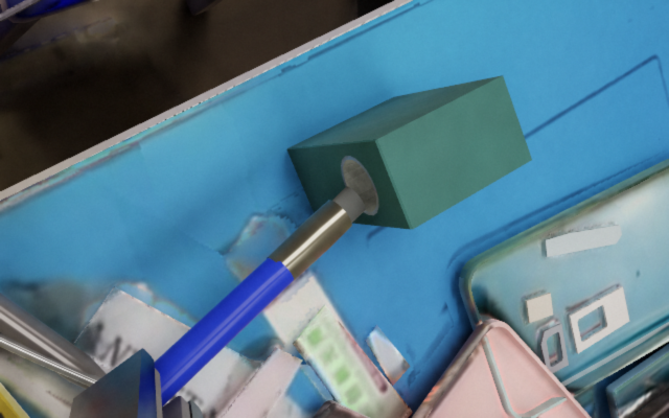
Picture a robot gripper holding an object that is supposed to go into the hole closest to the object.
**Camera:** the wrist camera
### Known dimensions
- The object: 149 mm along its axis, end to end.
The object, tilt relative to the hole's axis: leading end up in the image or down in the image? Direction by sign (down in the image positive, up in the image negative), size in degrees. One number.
-14
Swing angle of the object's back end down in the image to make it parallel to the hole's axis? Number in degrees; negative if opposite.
-14
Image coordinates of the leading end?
[355, 198]
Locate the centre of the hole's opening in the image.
[359, 185]
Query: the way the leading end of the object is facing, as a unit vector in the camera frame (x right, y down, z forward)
[0.69, -0.64, 0.33]
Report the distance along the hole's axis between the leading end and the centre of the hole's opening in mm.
3.0 mm
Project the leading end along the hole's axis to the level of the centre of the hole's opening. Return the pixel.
[364, 193]
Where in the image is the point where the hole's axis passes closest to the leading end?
[350, 190]
